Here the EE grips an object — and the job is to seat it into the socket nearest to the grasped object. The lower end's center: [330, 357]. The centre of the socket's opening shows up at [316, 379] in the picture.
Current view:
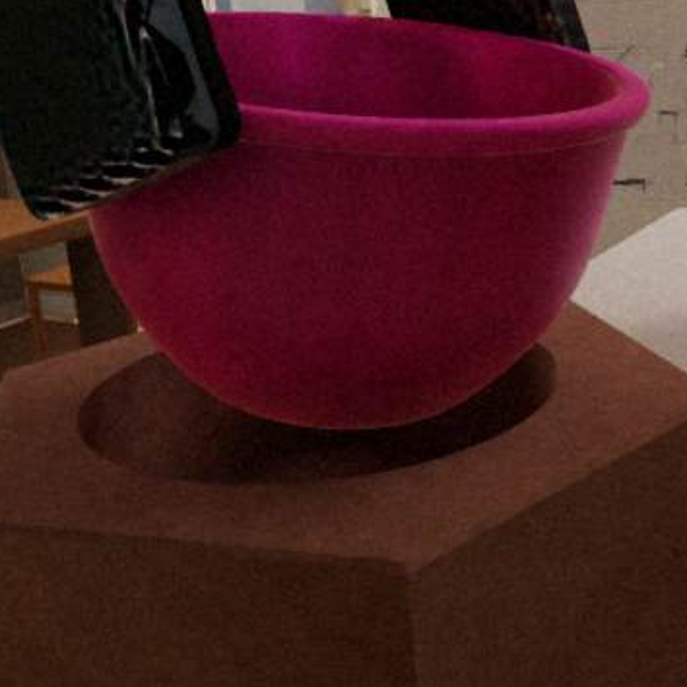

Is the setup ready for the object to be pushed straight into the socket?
No. Swing the object's back end 9.2° left and 8.5° away from the camera, pivoting on its lower end. Shift the object 1.9 mm left and 2.8 mm away from the camera. Then guide it straight in.
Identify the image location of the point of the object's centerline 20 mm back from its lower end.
[342, 190]
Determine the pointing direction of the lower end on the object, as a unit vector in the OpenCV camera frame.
[-0.07, 0.93, 0.37]
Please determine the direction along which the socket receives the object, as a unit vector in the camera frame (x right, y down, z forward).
[0.10, 0.97, 0.23]
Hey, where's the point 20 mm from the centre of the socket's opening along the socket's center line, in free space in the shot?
[298, 213]
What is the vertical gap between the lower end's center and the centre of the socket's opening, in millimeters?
3.5 mm
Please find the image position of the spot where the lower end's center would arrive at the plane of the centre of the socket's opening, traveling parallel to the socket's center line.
[333, 386]
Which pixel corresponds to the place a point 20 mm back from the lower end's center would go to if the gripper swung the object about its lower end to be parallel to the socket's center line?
[312, 185]
